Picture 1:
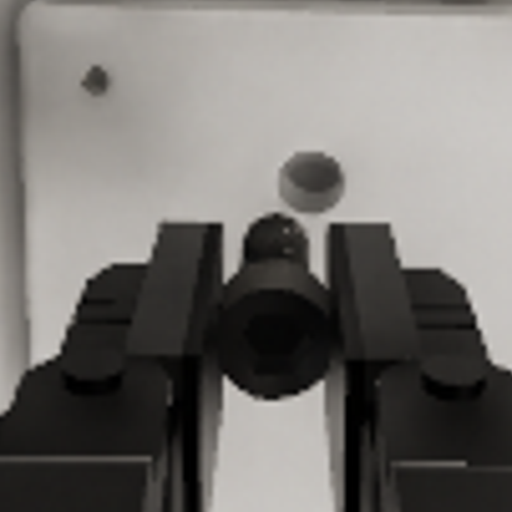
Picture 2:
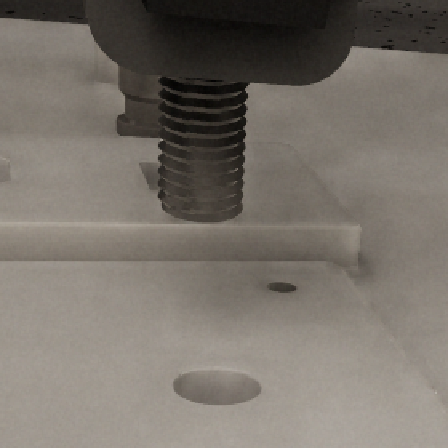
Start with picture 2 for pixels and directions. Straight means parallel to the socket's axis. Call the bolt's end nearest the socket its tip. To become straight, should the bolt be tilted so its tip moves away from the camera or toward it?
It should be tilted so its tip moves toward the camera.
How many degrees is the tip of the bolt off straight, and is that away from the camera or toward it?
5°, away from the camera
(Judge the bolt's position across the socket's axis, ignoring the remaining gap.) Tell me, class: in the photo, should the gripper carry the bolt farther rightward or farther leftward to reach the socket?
It should carry it farther rightward.
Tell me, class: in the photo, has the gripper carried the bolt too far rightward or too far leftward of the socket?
It has carried it too far leftward.
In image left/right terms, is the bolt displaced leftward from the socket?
Yes
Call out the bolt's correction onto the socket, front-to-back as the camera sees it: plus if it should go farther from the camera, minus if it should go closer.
-2.5 mm
